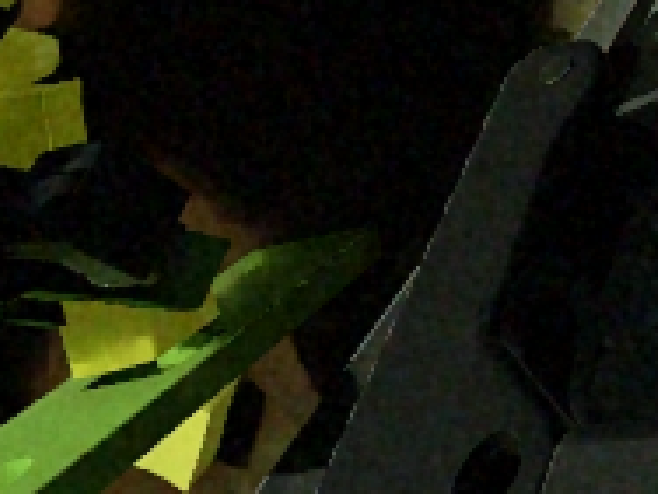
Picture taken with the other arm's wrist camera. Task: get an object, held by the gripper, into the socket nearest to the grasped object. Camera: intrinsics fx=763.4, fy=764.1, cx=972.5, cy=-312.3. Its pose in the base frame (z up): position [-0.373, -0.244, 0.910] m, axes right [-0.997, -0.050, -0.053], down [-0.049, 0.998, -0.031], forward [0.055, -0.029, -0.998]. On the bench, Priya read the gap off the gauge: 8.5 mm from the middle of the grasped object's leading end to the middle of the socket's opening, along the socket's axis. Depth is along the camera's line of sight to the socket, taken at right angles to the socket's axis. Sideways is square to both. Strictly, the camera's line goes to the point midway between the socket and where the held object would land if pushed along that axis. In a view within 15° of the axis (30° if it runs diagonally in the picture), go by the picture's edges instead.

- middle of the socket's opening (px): (158, 358)
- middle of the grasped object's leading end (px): (150, 347)
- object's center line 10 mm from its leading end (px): (143, 322)
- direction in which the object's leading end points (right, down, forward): [0.27, 0.96, 0.00]
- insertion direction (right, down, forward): [0.24, 0.97, -0.04]
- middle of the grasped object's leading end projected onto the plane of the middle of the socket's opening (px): (154, 369)
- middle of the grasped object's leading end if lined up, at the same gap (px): (154, 336)
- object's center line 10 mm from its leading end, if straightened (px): (145, 321)

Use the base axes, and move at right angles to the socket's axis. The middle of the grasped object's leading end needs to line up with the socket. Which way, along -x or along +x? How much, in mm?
6.6 mm +x

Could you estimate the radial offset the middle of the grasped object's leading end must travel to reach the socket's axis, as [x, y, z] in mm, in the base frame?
[6.6, 2.0, -6.9]

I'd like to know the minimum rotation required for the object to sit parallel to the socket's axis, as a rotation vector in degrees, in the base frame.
[3, 1, -2]

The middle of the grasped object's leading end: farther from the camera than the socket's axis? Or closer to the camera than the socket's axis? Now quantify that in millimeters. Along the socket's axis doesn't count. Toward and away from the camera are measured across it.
Can't tell exactly from this view: somewhere between 20.0 mm closer and 3.0 mm closer. I'd look again from closer, or from another side.

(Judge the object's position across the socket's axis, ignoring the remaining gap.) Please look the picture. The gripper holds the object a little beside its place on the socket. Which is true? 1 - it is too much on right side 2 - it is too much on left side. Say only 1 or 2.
2

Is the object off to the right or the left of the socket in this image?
The left

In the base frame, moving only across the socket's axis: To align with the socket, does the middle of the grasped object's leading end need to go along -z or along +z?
-z
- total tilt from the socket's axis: 3 degrees
